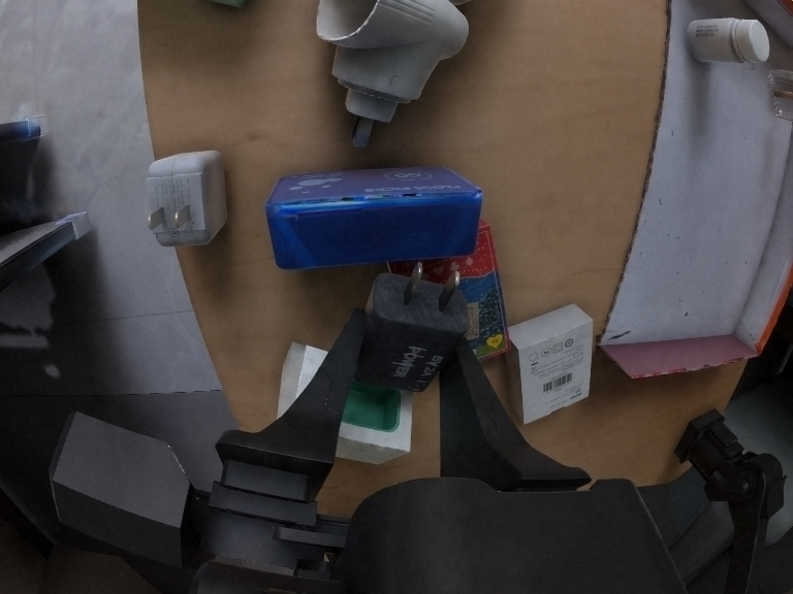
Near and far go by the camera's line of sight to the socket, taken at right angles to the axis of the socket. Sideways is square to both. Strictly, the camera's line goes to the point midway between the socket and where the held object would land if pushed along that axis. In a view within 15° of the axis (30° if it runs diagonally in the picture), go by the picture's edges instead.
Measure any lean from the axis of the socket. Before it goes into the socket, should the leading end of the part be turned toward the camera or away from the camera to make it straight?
toward
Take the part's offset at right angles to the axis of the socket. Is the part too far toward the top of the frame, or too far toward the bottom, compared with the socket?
Too far toward the top
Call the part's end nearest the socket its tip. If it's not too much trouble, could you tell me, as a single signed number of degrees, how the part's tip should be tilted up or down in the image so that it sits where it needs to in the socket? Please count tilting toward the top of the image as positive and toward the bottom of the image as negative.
+12°
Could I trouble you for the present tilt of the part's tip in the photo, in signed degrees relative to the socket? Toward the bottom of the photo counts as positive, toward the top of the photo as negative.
+12°
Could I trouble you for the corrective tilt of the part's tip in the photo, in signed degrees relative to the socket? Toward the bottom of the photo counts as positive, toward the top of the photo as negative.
-12°
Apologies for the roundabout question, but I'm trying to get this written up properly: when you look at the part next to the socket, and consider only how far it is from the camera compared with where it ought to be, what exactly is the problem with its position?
It's too far from the camera
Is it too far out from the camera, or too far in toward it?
Too far out from the camera, 7.6 mm.
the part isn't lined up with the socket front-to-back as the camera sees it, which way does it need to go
forward, toward the camera
